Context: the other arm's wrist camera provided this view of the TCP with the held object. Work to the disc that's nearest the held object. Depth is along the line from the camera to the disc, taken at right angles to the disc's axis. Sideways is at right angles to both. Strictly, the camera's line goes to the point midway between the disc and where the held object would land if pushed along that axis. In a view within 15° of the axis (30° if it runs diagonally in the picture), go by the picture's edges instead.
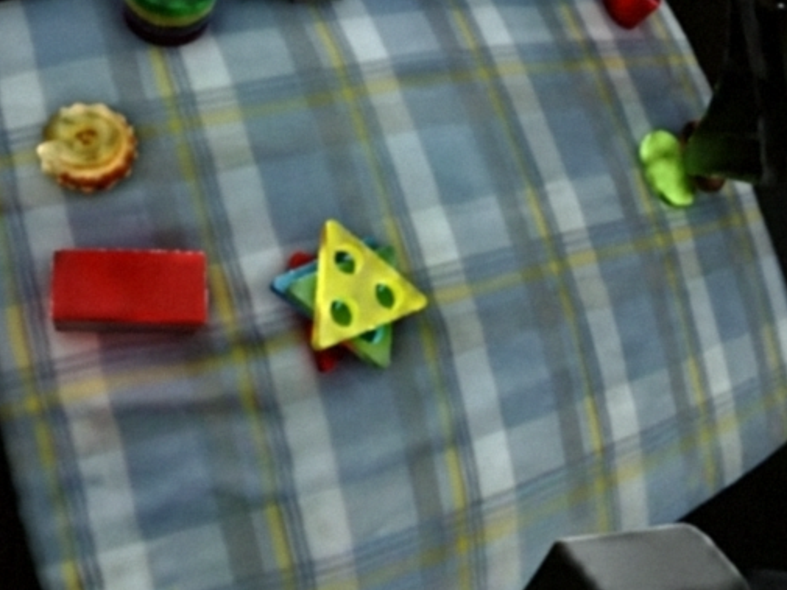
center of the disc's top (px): (672,167)
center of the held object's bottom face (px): (701,156)
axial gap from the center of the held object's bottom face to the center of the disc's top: 6.8 mm
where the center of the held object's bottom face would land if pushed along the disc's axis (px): (694,160)
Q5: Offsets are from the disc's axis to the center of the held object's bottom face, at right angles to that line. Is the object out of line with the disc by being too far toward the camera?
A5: No
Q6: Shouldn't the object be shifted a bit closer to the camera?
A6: Yes
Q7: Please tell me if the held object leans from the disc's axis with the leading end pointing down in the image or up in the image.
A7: up
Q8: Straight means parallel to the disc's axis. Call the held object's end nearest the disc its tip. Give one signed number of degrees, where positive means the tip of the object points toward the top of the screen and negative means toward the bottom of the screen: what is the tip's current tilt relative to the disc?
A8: 12
